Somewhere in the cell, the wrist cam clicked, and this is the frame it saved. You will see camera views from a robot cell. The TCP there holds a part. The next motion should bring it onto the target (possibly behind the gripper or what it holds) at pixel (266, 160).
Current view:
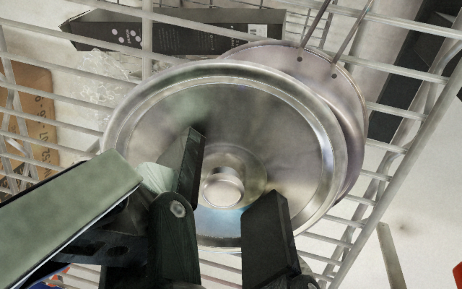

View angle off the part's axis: 40°
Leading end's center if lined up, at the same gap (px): (260, 189)
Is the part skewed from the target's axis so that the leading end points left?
Yes
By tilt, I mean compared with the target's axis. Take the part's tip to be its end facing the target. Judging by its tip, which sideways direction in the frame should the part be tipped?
Right
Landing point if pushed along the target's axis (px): (233, 145)
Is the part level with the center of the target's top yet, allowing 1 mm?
No
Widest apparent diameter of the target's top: 180 px
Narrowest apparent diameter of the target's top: 145 px
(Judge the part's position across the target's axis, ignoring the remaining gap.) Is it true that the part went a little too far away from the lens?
No
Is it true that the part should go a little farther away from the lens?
Yes
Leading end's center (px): (223, 172)
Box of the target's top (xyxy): [182, 76, 360, 223]
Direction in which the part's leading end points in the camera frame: [0.03, -0.57, 0.82]
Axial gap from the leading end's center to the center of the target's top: 0.0212 m
